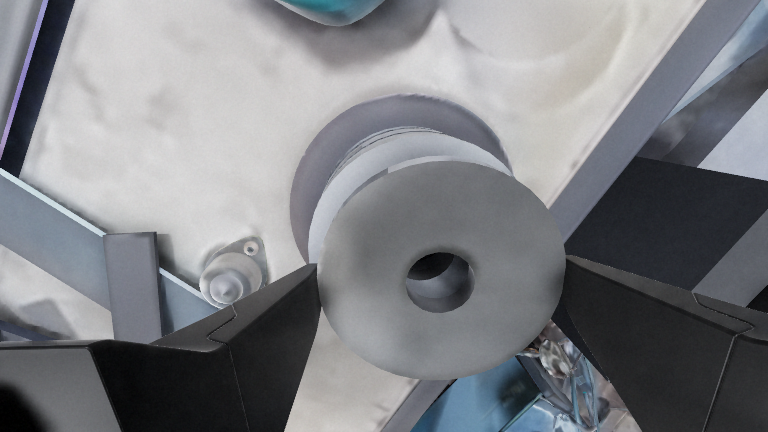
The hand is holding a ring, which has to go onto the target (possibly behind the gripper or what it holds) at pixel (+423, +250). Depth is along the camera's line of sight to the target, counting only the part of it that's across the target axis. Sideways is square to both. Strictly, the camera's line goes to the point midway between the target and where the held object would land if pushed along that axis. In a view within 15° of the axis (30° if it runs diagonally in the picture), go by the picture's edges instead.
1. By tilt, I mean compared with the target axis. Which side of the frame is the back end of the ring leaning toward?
Left
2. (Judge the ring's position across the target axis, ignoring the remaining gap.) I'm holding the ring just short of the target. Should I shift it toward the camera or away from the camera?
I should shift it toward the camera.
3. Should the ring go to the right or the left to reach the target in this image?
The left
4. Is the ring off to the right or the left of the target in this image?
The right
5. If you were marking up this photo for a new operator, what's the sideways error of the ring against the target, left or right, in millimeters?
Right, 1.2 mm
